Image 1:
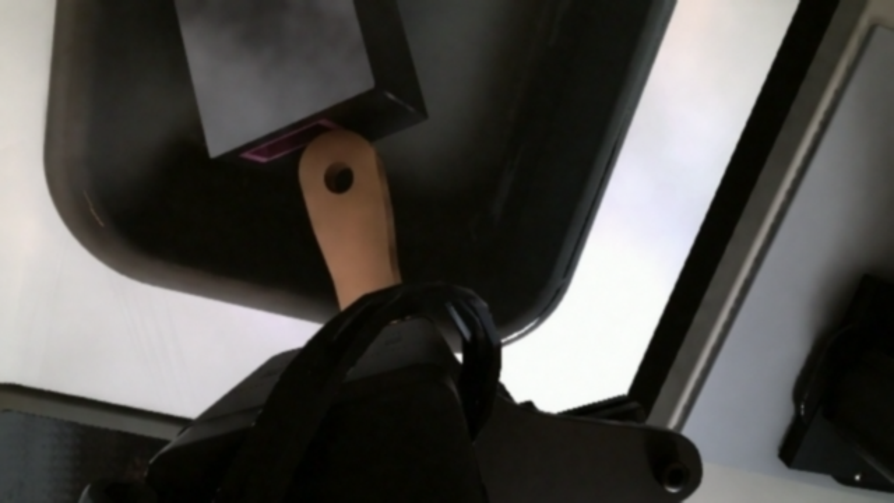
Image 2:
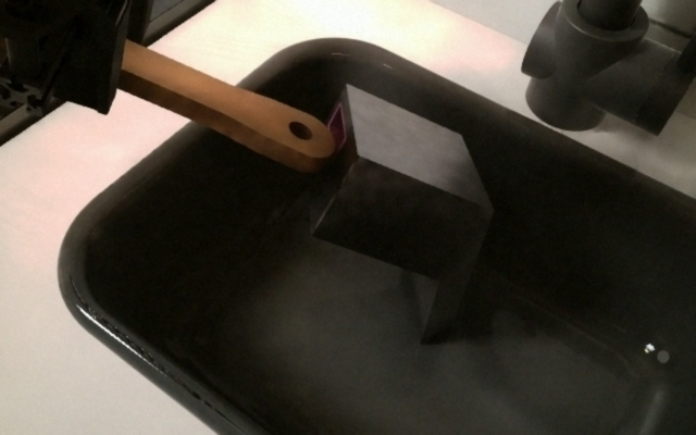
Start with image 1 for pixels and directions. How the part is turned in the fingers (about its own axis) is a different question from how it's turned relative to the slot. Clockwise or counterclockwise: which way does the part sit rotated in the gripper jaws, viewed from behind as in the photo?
Counterclockwise
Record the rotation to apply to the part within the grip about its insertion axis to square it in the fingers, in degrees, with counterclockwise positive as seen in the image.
-13°
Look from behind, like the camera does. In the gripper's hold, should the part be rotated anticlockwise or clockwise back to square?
It should be rotated clockwise by 13 degrees.
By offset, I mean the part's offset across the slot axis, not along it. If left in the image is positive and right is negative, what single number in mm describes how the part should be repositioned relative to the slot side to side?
+11 mm
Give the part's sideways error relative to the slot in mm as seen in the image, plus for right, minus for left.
+11 mm
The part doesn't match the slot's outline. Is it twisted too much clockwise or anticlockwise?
clockwise
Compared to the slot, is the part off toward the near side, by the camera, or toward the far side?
Toward the near side, 2 mm.
